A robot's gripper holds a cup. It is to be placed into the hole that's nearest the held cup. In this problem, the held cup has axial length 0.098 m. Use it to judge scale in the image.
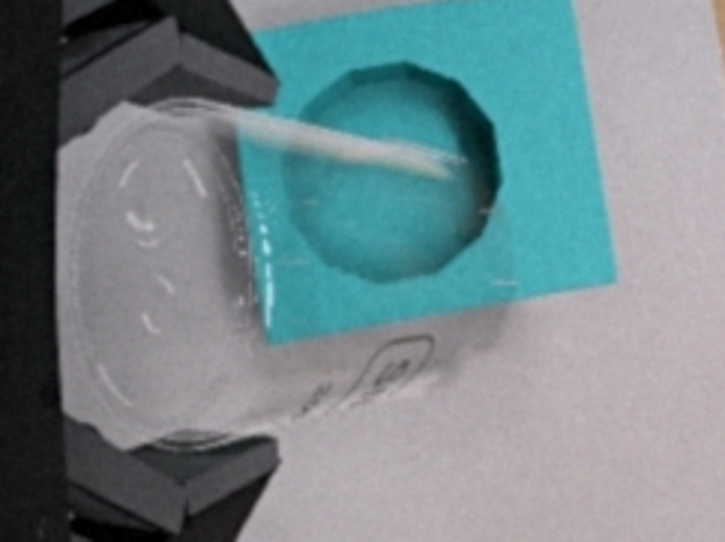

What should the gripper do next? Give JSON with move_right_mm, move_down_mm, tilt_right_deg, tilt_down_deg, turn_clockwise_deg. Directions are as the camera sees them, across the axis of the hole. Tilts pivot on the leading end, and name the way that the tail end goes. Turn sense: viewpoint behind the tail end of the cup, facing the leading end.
{"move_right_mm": -6.6, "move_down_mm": -34.8, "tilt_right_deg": 31, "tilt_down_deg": -1, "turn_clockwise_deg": 0}
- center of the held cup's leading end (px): (405, 270)
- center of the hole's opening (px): (390, 169)
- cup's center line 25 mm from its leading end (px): (355, 271)
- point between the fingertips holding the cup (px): (238, 272)
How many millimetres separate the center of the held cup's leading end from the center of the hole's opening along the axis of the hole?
Unclear when looking along the axis: about 9 to 36 mm. A side view would help.
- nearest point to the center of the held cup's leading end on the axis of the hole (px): (385, 157)
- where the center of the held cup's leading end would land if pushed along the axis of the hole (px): (408, 272)
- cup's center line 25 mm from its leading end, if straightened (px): (400, 268)
